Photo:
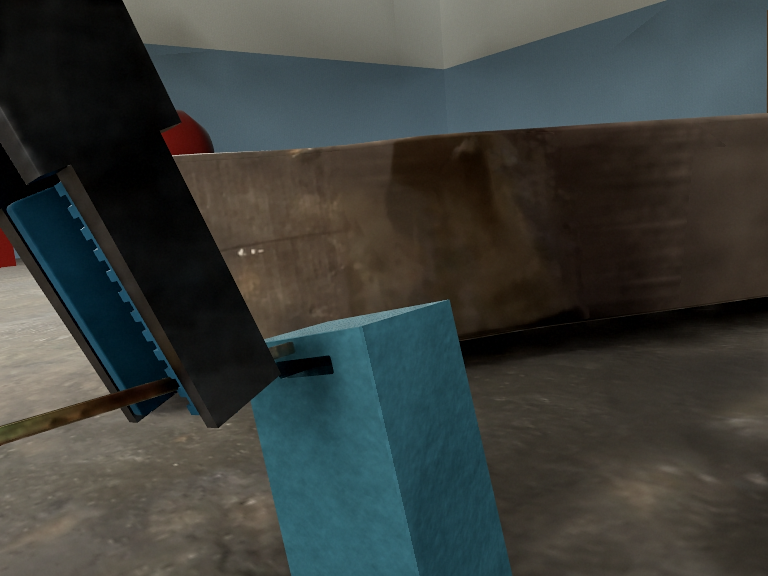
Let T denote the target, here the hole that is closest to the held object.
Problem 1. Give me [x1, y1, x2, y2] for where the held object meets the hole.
[0, 160, 400, 560]
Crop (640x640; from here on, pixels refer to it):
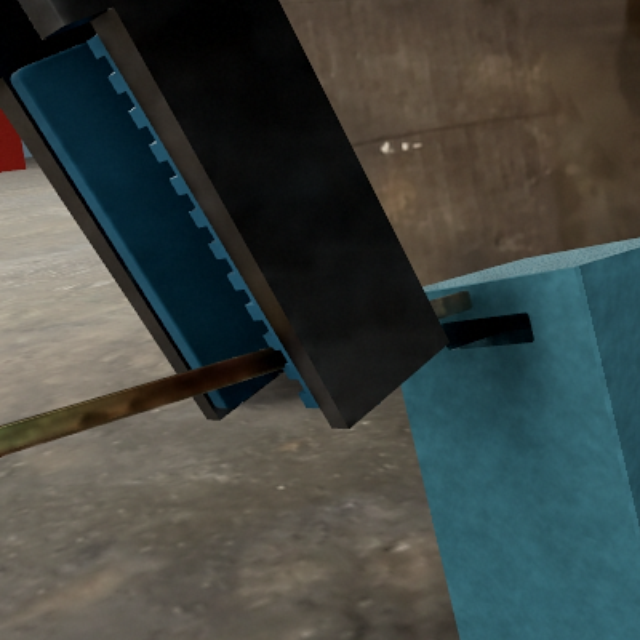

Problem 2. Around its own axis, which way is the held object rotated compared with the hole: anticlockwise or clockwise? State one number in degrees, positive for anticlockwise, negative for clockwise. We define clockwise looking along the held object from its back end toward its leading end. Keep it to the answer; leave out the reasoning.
6

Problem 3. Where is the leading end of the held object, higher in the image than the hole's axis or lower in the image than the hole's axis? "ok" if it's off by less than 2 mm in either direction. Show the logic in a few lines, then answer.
Leading end at [463, 301], hole at [486, 332]
Gap along the axis ≈ 2.6 mm
Pushed straight in, it lands at [477, 297]
Its miss has a component of 35.9 px toward the top of the picture
Scale that way ≈ 6.81 px/mm
Offset = 35.9 / 6.81 = 5.3 mm
=> higher

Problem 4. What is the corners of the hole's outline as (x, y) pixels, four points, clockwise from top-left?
[441, 323], [528, 312], [535, 342], [447, 350]

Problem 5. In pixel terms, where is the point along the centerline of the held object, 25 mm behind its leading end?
[311, 347]

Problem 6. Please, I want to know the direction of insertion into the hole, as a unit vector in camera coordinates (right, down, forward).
[0.65, -0.16, 0.75]

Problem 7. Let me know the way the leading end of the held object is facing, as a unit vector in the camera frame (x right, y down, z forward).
[0.66, -0.16, 0.74]

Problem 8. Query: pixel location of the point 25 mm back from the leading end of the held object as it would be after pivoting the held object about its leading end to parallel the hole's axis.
[313, 347]
